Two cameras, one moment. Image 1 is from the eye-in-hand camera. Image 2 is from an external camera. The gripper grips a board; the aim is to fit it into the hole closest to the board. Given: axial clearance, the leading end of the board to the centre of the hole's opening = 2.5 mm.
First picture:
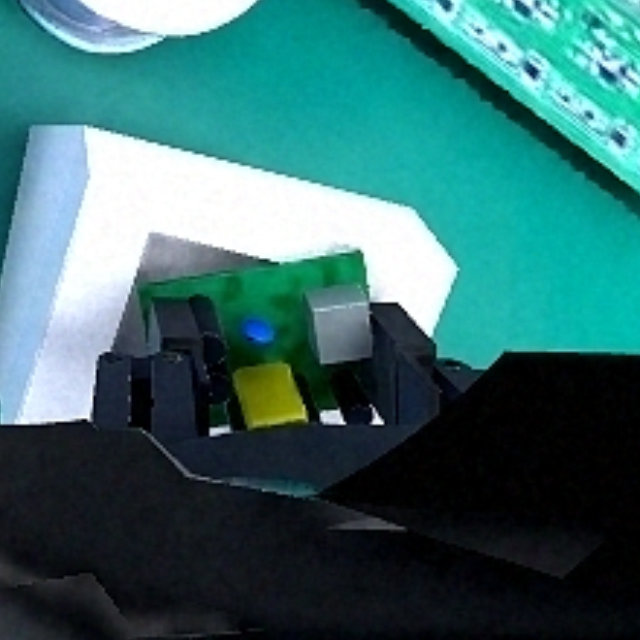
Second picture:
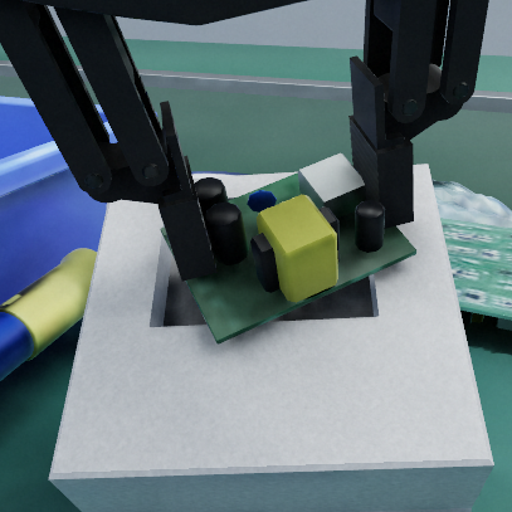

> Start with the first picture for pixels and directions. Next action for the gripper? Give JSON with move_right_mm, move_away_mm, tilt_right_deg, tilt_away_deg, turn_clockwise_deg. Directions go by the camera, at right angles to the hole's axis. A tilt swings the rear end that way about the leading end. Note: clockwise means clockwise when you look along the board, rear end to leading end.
{"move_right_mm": -4.6, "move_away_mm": -2.0, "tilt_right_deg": 0, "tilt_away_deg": 1, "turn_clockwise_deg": 25}

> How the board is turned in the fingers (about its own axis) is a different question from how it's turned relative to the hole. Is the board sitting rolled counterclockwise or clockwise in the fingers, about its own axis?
Counterclockwise

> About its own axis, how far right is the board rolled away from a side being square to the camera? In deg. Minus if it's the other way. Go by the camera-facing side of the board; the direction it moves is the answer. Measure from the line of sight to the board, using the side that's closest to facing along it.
9

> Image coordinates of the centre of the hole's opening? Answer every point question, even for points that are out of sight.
[234, 333]

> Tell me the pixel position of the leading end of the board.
[260, 342]

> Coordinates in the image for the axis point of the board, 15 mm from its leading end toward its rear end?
[277, 391]

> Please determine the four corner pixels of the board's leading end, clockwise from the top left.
[136, 284], [362, 249], [381, 398], [162, 431]

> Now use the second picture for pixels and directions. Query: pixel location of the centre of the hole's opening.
[263, 254]

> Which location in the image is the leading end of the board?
[283, 242]

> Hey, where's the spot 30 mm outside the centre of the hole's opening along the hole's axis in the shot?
[249, 157]

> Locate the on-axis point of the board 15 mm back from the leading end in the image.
[277, 196]

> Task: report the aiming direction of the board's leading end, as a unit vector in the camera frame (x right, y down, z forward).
[0.10, 0.62, 0.78]

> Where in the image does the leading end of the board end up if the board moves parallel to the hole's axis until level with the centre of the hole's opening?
[284, 249]

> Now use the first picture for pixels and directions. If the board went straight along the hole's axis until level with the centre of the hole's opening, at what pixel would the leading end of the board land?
[257, 334]

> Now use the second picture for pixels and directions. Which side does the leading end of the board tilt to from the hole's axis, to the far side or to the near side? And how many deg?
Near side, 1°
